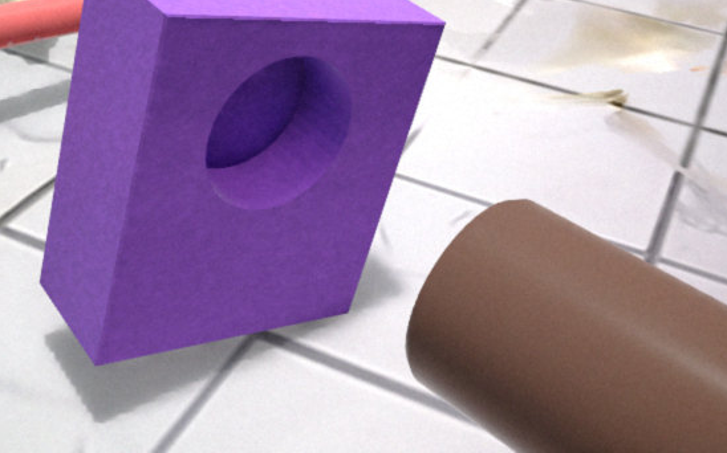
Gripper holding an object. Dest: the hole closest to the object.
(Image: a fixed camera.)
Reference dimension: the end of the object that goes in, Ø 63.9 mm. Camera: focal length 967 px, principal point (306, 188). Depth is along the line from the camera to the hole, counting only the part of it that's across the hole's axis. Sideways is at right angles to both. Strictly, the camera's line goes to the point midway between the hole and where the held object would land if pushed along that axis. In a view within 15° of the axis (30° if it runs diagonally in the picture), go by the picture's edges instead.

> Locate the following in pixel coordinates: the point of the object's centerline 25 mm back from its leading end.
(540, 332)

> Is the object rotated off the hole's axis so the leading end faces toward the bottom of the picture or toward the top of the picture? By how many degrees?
down, 8°

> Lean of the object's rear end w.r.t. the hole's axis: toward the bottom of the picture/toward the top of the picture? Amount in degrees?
up, 8°

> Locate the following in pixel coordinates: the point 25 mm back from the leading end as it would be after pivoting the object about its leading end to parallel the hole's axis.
(530, 339)

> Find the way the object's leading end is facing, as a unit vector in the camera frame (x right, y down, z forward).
[-0.70, -0.44, 0.57]

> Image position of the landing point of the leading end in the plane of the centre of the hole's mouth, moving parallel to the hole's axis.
(279, 126)

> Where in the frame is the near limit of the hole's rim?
(232, 93)

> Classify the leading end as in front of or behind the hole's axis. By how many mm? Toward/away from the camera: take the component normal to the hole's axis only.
in front, 4.0 mm

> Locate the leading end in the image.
(471, 289)

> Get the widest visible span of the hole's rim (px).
173 px

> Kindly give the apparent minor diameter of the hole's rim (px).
121 px

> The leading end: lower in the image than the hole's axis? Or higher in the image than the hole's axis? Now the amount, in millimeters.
higher, 2.3 mm

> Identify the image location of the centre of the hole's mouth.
(281, 135)

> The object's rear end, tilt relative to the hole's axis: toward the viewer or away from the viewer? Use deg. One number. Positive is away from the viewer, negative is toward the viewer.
6
